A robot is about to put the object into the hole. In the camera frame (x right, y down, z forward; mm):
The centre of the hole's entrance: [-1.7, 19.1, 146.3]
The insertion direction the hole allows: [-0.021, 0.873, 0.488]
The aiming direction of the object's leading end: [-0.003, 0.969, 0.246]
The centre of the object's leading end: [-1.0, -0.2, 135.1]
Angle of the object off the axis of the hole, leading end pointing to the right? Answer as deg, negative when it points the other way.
1
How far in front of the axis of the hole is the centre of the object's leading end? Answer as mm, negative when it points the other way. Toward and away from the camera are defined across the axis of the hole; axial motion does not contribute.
0.3
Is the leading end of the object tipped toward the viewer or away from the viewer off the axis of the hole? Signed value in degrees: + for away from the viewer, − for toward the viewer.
-15
